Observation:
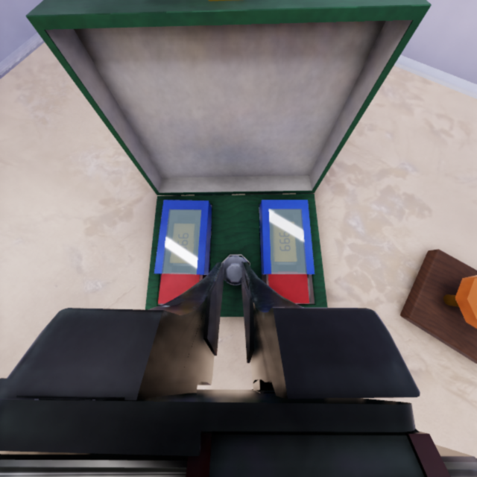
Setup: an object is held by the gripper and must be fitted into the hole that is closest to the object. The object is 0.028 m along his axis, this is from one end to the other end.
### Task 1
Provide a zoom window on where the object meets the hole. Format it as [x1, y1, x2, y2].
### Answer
[170, 230, 270, 330]
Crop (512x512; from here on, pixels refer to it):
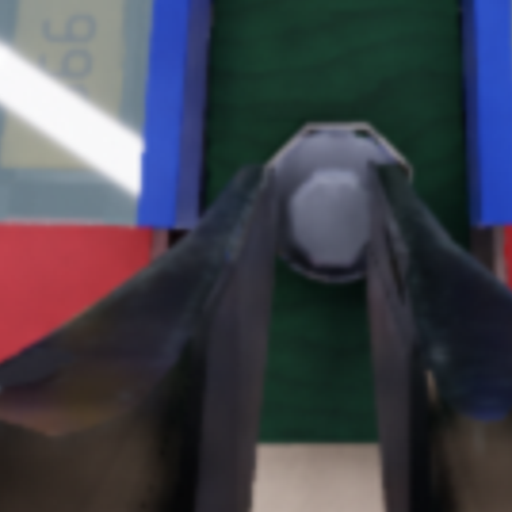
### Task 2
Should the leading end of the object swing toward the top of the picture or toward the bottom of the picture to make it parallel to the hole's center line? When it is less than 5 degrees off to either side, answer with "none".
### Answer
down
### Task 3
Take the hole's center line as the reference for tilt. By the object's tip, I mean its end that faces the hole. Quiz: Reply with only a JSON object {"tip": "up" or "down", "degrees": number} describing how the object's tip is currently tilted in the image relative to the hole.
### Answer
{"tip": "up", "degrees": 10.2}
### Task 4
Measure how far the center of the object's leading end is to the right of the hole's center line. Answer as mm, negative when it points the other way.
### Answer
+0.3
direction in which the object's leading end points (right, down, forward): [0.01, 0.05, 1.00]
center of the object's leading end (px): [337, 198]
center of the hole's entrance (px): [336, 198]
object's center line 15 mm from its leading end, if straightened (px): [334, 193]
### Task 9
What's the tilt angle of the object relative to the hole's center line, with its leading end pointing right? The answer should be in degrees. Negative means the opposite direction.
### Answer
-0.3
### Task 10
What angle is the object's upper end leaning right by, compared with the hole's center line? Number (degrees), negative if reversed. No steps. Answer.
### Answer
+0.3
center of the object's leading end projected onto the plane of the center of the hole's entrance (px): [337, 198]
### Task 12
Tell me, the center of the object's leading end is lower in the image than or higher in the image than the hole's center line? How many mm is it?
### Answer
0.0 mm
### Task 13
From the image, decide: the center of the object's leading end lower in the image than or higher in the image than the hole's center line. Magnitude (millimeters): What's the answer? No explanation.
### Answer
0.0 mm
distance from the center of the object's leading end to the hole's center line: 0.3 mm
